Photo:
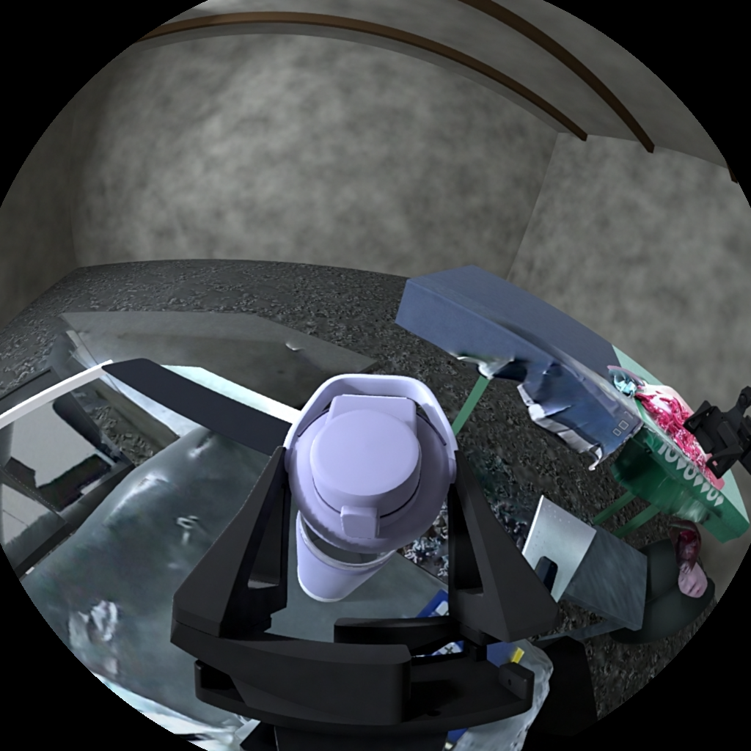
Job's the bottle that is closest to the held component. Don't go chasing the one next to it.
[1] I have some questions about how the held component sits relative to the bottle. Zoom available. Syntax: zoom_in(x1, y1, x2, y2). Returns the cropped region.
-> zoom_in(250, 380, 510, 640)
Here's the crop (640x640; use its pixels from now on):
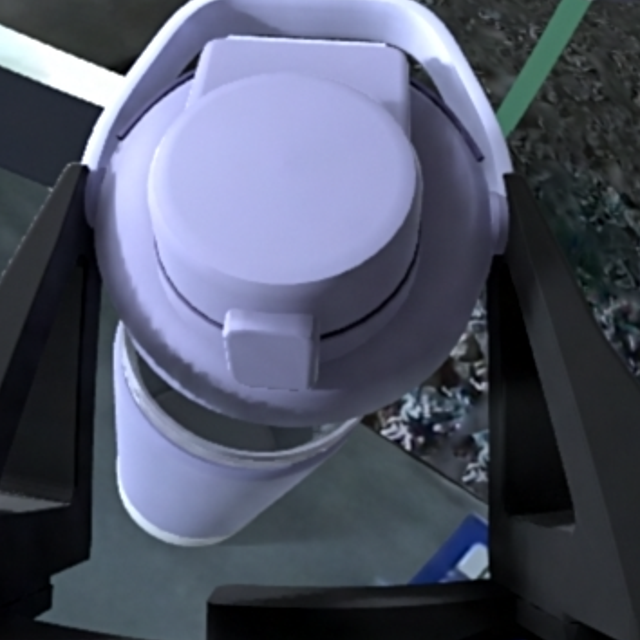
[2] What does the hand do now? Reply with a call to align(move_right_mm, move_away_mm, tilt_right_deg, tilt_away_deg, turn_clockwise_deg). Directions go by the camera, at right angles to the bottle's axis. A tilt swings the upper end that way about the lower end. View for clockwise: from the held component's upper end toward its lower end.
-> align(-0.7, -0.3, 12, 5, 0)
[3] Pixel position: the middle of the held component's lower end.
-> x=295, y=253
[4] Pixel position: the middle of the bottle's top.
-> x=257, y=331
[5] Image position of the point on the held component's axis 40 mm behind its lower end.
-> x=291, y=121
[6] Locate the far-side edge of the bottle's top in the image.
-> x=302, y=229
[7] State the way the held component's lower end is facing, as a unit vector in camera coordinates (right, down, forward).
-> [0.00, 0.77, 0.64]
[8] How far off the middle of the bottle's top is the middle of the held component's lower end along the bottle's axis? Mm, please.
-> 39.6 mm
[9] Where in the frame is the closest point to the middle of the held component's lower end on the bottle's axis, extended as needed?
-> x=291, y=253
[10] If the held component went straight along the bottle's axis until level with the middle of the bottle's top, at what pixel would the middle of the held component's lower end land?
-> x=260, y=331
